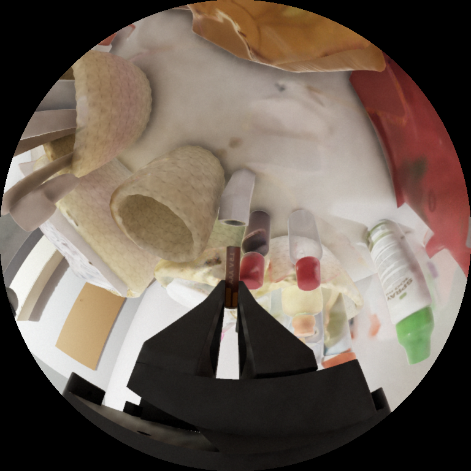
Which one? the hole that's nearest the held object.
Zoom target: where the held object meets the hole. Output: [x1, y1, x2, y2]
[190, 170, 310, 290]
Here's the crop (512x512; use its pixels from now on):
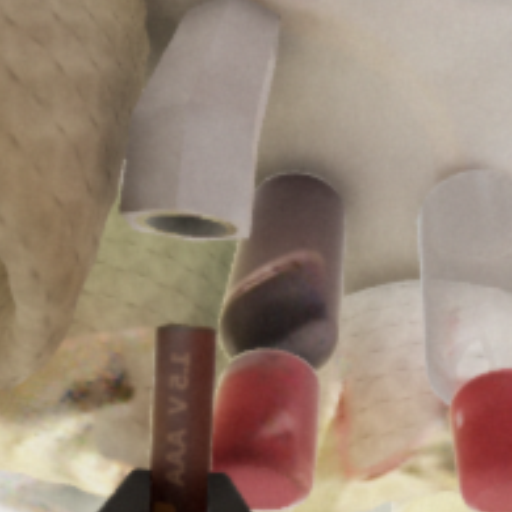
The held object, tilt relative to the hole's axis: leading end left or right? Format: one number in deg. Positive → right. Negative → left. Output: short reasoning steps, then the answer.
Leading end at (186, 326)
20 mm back along its center line: (180, 448)
If it were straight, that would be at (173, 448)
The difference has a component of 7.0 px right
At about 6.18 px/mm, that's 7.0 / 6.18 = 1.1 mm
Its rear end leans asin(1.1 / 20) = 3° that way, so its leading end points left
Answer: -3
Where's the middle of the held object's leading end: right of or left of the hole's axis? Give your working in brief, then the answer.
Leading end at (186, 326), hole at (186, 226)
Gap along the axis ≈ 18.4 mm
Pushed straight in, it lands at (197, 218)
Its miss has a component of 9.9 px right
Scale that way ≈ 5.82 px/mm
Offset = 9.9 / 5.82 = 1.7 mm
Answer: Right
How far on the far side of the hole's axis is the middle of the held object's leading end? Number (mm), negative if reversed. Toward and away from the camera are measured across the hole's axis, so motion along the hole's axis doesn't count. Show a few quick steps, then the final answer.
Leading end at (186, 326), hole at (186, 226)
Gap along the axis ≈ 18.4 mm
Pushed straight in, it lands at (197, 218)
Its miss has a component of 9.0 px toward the camera
Scale that way ≈ 1.35 px/mm
Offset = 9.0 / 1.35 = 6.7 mm
Answer: -6.7
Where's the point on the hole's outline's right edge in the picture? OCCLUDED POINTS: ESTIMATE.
(228, 230)
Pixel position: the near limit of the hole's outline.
(187, 216)
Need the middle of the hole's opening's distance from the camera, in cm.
12.3 cm
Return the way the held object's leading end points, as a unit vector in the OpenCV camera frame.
[0.04, -0.99, 0.13]
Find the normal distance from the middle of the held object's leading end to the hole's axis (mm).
6.9 mm
